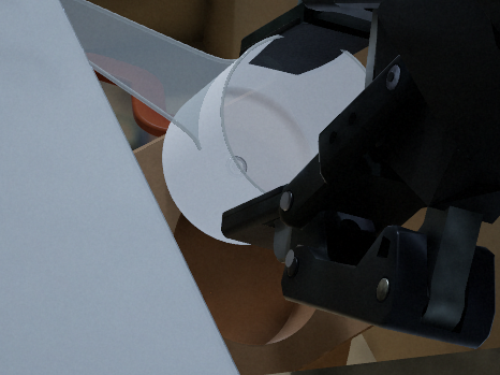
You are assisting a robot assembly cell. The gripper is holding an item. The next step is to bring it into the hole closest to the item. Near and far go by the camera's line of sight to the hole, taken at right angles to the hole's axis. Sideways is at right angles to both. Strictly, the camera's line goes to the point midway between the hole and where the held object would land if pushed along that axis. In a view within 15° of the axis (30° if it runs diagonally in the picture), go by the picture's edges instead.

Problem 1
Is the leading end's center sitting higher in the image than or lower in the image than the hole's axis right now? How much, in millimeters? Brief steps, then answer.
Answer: Leading end at [235, 167], hole at [250, 259]
Gap along the axis ≈ 3.9 mm
Pushed straight in, it lands at [229, 170]
Its miss has a component of 89.8 px toward the top of the picture
Scale that way ≈ 3.64 px/mm
Offset = 89.8 / 3.64 = 24.7 mm
Answer: Higher, 24.7 mm
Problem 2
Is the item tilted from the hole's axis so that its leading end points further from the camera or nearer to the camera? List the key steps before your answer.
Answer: If it were straight, the item would be seen about 30° from end-on
It's seen about 26° from end-on
Its rear end leans 30 - 26 = 4° nearer to the camera, so its leading end points further from the camera
Answer: Further
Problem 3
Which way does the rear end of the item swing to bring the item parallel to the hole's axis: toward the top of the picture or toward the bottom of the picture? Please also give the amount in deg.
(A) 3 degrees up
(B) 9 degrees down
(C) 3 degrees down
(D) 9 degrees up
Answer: C
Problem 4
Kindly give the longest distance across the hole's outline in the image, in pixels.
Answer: 172 px
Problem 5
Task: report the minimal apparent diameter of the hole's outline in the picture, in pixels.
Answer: 150 px
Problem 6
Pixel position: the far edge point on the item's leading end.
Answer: [299, 137]
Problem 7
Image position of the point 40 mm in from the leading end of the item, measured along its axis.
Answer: [292, 129]
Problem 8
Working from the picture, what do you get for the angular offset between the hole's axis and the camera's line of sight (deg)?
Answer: 29 degrees
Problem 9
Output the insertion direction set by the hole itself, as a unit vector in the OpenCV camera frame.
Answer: [-0.47, 0.19, 0.86]
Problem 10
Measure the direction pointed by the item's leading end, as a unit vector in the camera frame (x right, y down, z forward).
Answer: [-0.40, 0.21, 0.89]
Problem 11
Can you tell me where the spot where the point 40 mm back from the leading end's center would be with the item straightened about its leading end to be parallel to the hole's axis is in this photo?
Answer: [303, 132]
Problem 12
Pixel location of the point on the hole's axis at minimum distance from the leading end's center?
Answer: [256, 257]
